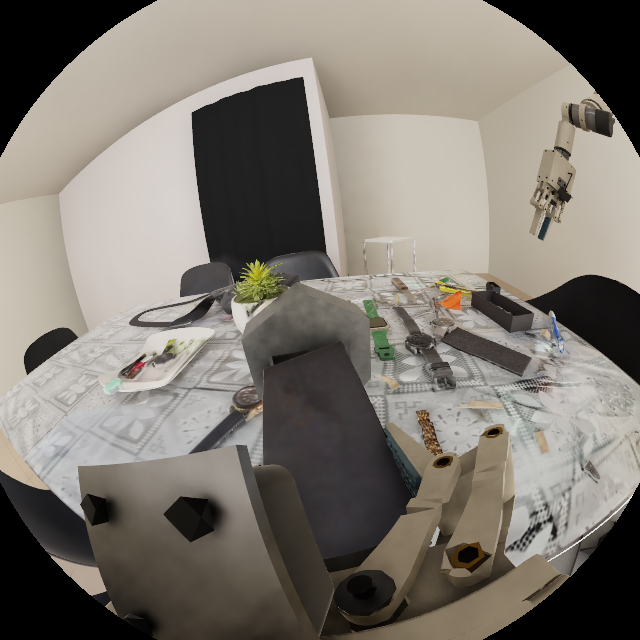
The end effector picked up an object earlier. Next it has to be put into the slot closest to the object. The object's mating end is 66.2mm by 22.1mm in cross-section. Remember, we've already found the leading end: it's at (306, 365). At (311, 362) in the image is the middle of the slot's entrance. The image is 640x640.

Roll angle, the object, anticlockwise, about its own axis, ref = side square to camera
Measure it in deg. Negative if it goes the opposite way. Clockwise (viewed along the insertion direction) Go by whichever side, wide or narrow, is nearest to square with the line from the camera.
12
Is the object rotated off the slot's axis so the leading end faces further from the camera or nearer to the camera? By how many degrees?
Nearer, 5°
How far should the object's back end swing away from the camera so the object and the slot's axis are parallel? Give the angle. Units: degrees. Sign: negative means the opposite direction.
-5
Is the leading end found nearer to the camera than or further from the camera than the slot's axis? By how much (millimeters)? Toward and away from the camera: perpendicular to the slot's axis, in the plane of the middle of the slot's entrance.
Nearer, 2.1 mm
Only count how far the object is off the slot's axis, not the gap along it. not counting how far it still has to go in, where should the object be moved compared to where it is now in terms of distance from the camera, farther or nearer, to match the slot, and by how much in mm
farther, 2.1 mm
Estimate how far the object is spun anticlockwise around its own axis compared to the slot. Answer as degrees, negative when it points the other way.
13
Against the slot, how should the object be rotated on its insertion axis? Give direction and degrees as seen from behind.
Clockwise 13°
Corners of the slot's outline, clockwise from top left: (268, 356), (349, 342), (351, 365), (274, 380)
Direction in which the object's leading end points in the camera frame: [-0.16, -0.45, 0.88]
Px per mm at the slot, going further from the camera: 1.0
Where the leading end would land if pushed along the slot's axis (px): (305, 361)
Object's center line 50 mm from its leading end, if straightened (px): (314, 405)
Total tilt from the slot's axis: 5°
